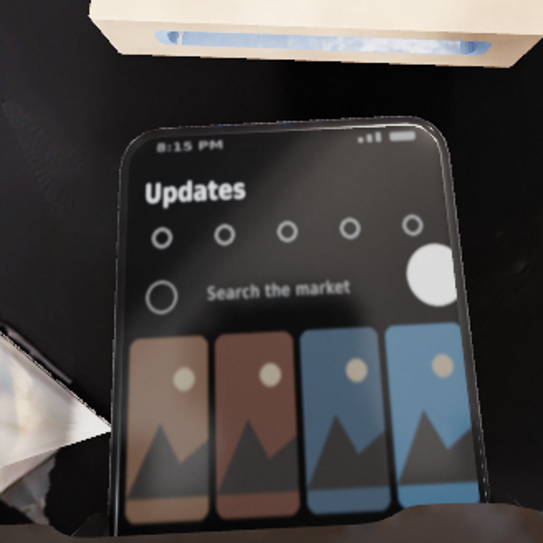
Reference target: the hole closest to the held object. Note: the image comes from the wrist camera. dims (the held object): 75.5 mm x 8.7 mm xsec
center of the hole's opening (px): [321, 43]
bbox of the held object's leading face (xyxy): [138, 112, 427, 133]
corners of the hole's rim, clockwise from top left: [164, 30], [482, 41], [471, 55], [172, 44]
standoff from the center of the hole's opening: 21.0 mm
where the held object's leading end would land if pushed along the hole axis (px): [287, 39]
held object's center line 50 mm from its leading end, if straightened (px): [273, 355]

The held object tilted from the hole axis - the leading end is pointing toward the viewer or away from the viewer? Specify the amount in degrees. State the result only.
toward, 1.2°

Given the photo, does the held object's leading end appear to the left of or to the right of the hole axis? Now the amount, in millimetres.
left, 8.7 mm
